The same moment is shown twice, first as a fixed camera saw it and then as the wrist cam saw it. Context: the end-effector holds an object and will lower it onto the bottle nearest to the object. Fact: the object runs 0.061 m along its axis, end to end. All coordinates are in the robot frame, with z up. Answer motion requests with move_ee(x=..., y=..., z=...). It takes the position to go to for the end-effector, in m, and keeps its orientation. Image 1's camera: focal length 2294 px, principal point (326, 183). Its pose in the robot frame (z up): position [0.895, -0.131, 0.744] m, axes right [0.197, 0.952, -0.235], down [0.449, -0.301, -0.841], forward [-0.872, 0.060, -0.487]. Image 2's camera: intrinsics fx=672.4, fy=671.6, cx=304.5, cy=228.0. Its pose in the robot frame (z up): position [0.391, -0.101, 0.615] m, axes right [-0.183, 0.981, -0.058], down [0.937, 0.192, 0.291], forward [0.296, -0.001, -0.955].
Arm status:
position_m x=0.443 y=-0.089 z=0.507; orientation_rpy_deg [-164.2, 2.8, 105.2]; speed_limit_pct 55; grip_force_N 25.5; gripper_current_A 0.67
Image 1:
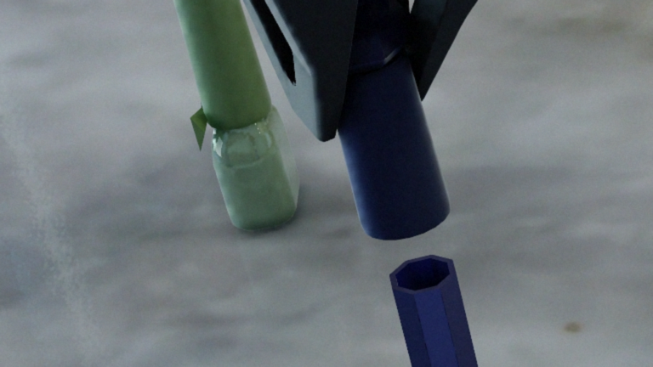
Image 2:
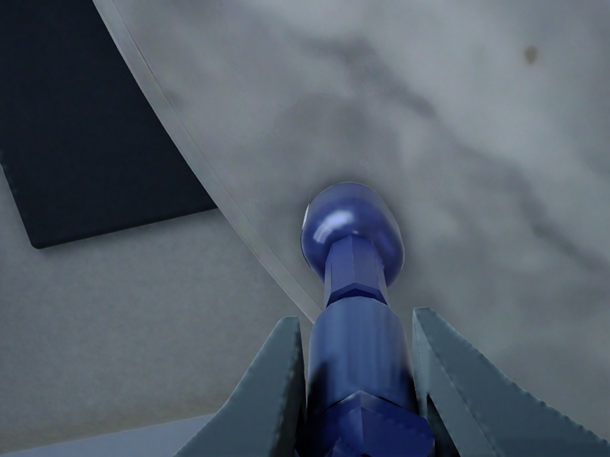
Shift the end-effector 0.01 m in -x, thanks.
move_ee(x=0.433, y=-0.089, z=0.507)
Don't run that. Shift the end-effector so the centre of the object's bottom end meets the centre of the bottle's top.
move_ee(x=0.444, y=-0.089, z=0.492)
